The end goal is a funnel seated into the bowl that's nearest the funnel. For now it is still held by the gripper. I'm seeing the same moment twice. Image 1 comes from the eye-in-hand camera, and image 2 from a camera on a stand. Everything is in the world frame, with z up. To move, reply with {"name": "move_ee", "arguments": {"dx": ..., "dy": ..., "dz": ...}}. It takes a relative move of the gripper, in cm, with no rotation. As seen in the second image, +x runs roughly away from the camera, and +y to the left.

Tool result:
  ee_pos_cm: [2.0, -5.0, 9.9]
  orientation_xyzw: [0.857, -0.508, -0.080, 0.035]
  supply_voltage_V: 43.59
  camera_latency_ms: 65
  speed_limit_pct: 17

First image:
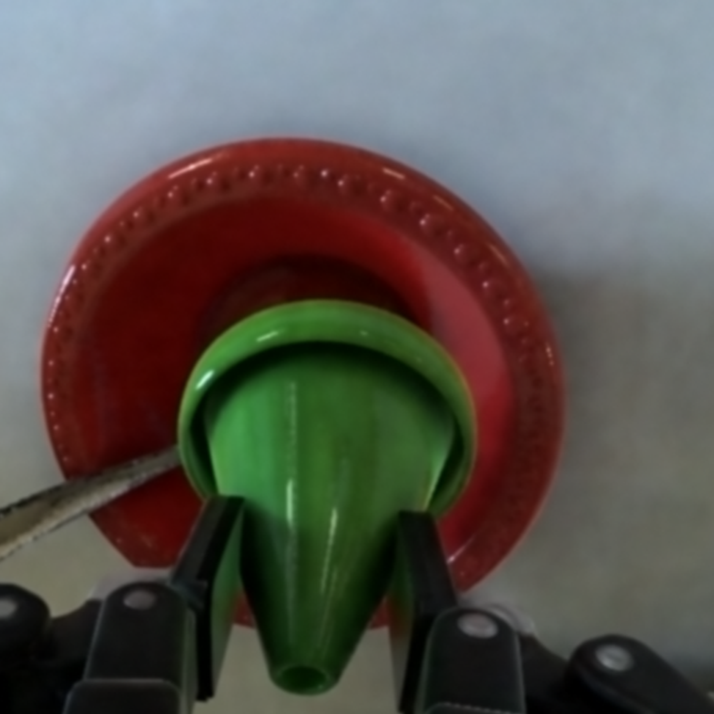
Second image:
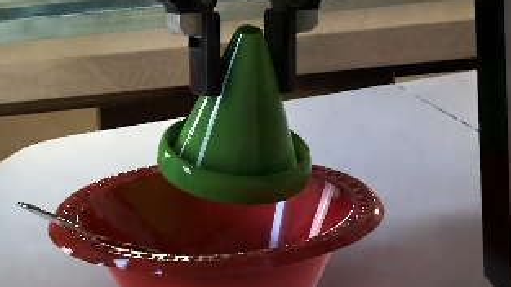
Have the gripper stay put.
{"name": "move_ee", "arguments": {"dx": 0.0, "dy": 0.0, "dz": 0.0}}
